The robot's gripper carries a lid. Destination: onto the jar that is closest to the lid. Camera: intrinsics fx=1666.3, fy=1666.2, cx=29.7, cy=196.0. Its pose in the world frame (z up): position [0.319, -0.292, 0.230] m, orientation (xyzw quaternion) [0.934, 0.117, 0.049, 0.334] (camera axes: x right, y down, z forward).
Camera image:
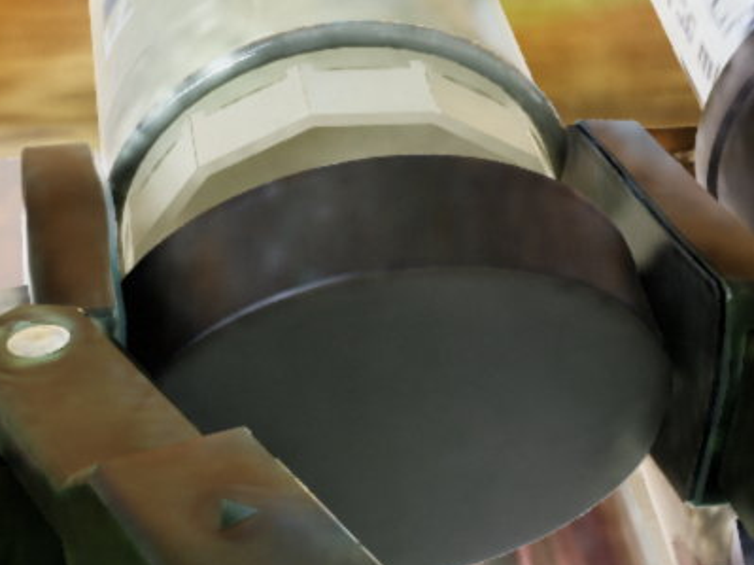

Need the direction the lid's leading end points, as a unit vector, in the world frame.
[-0.08, 0.12, -0.99]

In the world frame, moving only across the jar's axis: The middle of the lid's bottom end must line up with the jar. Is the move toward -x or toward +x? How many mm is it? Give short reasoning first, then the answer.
Move to the right ≈ 0.3 mm, along [0.86, 0.52, 0.00]
Move away from the viewer ≈ 2.6 mm, along [0.52, -0.86, 0.00]
x: 0.3 × 0.86 + 2.6 × 0.52 = 1.6 mm
Answer: +x, 1.6 mm

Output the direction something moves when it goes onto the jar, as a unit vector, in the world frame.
[0.00, 0.00, -1.00]

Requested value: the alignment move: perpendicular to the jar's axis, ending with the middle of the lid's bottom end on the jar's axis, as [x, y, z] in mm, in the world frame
[1.6, -2.1, 0.0]

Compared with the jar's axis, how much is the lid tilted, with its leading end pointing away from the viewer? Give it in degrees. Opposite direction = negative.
-8

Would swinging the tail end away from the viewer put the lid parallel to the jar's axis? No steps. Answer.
No

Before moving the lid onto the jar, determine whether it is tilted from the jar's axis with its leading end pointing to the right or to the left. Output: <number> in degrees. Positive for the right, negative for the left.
0

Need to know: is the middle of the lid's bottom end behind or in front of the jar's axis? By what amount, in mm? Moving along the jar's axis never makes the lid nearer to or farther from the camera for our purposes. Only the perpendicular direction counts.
In front, 2.6 mm
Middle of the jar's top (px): [350, 287]
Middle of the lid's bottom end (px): [359, 340]
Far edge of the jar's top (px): [385, 434]
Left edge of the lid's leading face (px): [98, 398]
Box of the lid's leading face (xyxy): [92, 152, 634, 489]
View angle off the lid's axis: 54 degrees
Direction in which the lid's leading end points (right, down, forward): [-0.06, -0.74, 0.67]
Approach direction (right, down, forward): [-0.01, -0.64, 0.77]
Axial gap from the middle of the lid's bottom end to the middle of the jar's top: 9.9 mm
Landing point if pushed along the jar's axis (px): [342, 269]
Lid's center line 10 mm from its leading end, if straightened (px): [379, 420]
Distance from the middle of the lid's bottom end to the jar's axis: 2.6 mm
